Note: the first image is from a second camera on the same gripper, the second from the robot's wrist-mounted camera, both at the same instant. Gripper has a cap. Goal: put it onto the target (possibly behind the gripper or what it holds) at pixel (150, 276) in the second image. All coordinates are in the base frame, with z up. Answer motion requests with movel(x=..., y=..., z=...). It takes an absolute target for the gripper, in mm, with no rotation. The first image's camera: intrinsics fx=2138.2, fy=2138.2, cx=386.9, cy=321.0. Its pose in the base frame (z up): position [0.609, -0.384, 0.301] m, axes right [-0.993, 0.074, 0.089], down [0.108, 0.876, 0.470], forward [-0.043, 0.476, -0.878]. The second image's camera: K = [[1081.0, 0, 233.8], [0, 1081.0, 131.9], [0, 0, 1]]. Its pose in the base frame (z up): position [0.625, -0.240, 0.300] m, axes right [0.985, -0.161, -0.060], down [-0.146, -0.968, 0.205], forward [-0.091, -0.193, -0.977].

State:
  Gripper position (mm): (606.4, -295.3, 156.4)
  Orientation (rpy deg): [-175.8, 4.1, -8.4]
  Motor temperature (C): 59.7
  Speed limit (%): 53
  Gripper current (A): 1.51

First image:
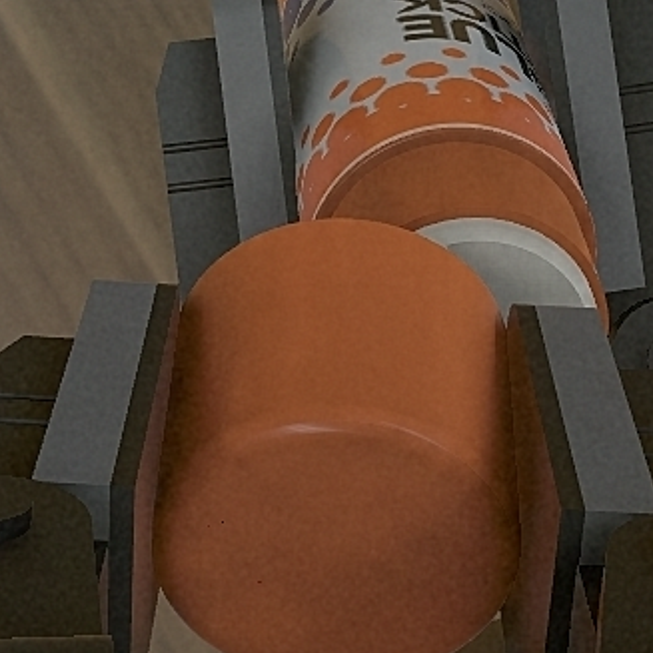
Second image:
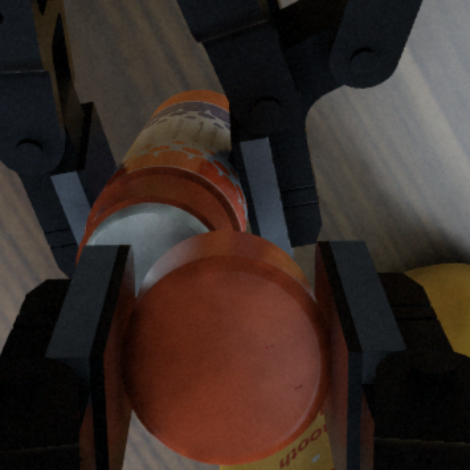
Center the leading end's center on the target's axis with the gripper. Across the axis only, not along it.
movel(x=594.7, y=-289.6, z=156.4)
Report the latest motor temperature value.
59.7 C
